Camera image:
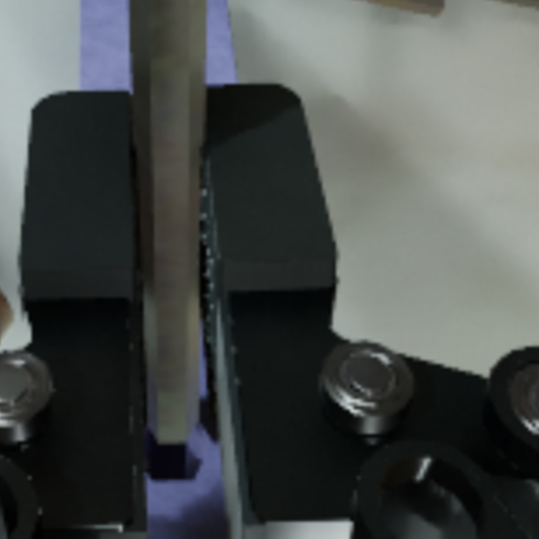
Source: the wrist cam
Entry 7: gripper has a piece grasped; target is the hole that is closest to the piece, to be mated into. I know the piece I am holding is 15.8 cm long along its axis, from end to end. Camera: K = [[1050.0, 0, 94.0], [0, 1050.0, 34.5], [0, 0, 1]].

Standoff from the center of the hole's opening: 4.3 mm
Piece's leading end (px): (171, 423)
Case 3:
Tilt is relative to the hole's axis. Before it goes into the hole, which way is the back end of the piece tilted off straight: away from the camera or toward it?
The back end is tilted 7° away from the camera.
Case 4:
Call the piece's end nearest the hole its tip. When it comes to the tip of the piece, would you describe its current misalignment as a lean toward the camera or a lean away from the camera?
Toward
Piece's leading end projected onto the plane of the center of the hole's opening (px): (170, 442)
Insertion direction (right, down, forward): [0.03, 0.70, 0.72]
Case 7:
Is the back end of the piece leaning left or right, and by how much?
Left, 2°
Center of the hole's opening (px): (171, 442)
